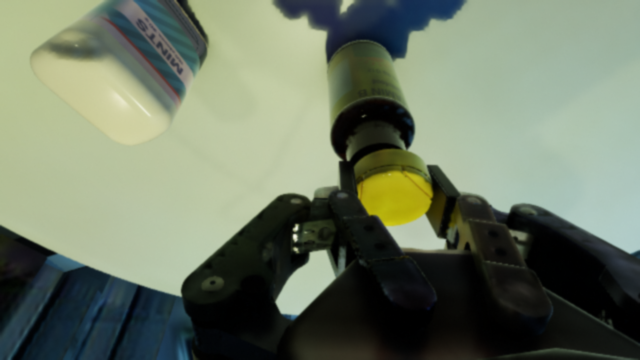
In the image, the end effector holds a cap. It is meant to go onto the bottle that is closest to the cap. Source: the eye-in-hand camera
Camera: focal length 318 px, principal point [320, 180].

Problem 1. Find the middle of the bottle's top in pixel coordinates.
[378, 166]
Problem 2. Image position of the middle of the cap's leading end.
[388, 177]
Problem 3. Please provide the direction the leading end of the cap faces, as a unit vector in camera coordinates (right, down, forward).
[0.05, -0.72, 0.69]
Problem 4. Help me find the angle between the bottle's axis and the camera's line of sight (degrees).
45
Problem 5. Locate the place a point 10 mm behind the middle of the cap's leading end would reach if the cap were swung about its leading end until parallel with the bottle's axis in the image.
[391, 192]
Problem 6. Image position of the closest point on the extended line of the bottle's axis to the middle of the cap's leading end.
[380, 176]
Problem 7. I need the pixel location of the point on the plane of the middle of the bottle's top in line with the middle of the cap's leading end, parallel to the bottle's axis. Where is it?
[386, 168]
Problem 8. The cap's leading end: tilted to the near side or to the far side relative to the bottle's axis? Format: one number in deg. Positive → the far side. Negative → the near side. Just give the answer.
+1
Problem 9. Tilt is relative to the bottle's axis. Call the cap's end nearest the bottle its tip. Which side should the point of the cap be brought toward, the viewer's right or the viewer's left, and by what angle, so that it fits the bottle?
The viewer's left, 3°
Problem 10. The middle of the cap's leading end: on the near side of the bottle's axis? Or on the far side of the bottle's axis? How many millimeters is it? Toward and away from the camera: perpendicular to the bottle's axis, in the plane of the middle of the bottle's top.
2.6 mm to the far side
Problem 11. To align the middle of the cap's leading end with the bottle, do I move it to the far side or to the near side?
near side
